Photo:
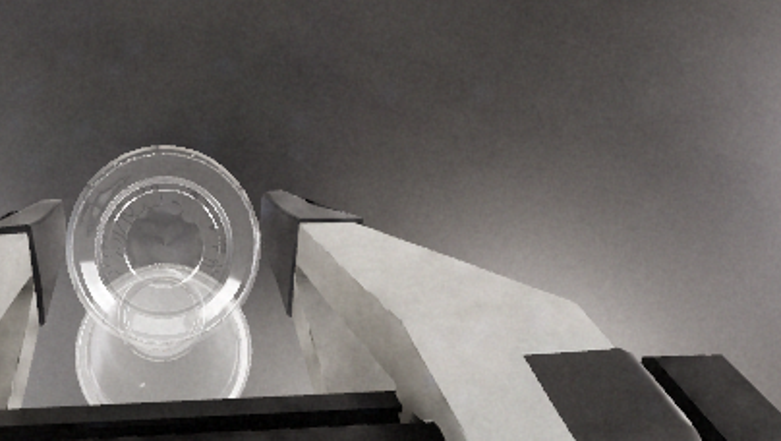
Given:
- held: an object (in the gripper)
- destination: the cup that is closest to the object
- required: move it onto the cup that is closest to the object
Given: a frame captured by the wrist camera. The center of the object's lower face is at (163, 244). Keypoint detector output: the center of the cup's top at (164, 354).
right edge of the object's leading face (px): (262, 243)
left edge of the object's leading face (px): (63, 245)
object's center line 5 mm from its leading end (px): (163, 245)
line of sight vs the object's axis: 2°
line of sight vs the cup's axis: 19°
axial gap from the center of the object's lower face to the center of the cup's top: 4 mm
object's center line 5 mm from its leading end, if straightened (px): (164, 248)
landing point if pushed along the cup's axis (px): (163, 241)
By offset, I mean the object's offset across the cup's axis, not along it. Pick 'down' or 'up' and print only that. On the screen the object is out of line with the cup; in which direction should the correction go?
down
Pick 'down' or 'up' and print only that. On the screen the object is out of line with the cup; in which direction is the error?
up
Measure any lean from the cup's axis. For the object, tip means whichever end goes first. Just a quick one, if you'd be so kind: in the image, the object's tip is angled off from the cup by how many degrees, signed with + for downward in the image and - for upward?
+8°
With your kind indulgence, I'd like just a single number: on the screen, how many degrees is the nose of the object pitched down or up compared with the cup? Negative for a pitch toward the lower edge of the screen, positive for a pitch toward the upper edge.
-8°
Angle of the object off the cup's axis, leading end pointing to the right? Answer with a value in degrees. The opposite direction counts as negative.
+1
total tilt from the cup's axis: 8°
